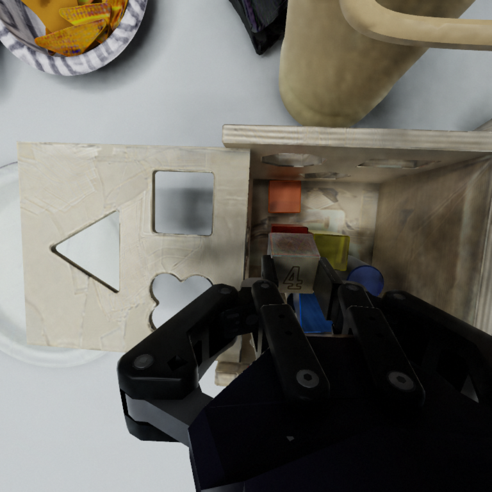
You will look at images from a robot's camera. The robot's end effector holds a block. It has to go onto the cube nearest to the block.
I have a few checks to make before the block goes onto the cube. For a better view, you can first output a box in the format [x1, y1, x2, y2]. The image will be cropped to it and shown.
[240, 210, 340, 310]
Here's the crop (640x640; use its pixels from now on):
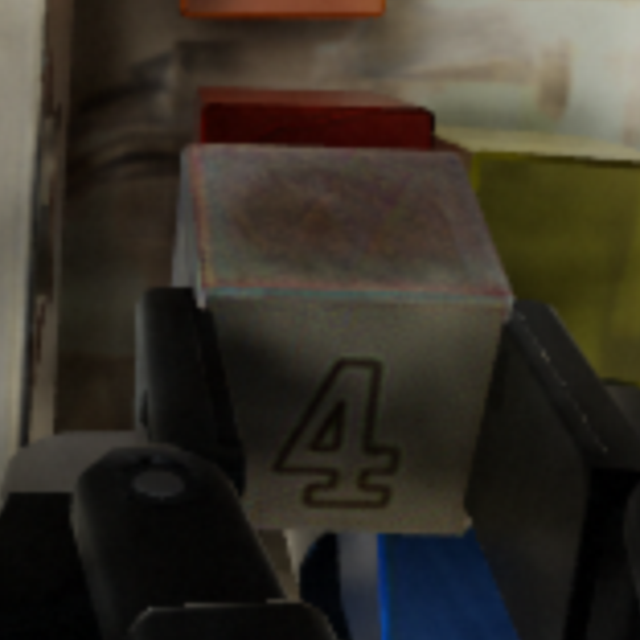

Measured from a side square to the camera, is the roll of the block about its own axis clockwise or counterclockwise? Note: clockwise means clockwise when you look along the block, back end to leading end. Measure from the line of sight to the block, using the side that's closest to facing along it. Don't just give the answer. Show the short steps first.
Across its leading end, its midline runs from [173, 256] to [440, 264]
Square to the camera, that would run from [176, 288] to [440, 232]
So it's rolled about 16° clockwise
=> clockwise

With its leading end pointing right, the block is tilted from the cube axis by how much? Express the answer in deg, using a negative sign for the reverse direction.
-3

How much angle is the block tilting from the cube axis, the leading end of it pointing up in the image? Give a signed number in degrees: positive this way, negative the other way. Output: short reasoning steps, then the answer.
Leading end at [306, 260]
20 mm back along its center line: [331, 371]
If it were straight, that would be at [322, 287]
The difference has a component of 87.1 px down in the image
At about 9.99 px/mm, that's 87.1 / 9.99 = 8.7 mm
Its back end leans asin(8.7 / 20) = 26° that way, so its leading end points up in the image
=> 26

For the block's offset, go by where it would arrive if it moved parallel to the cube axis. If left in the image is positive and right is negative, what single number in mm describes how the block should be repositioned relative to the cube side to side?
-2.8 mm

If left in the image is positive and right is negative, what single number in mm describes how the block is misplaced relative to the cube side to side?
+2.8 mm

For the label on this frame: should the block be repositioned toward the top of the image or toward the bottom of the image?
Top

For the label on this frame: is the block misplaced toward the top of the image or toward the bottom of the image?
Bottom
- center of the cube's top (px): [313, 221]
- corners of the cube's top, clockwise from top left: [200, 101], [437, 107], [425, 339], [192, 331]
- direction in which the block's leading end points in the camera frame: [0.01, -0.54, 0.84]
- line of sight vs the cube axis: 8°
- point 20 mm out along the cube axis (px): [327, 241]

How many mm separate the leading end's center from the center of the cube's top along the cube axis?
Unclear from nearly end-on: about 23 to 46 mm. A side view would settle it.
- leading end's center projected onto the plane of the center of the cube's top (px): [290, 231]
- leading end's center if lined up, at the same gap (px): [333, 248]
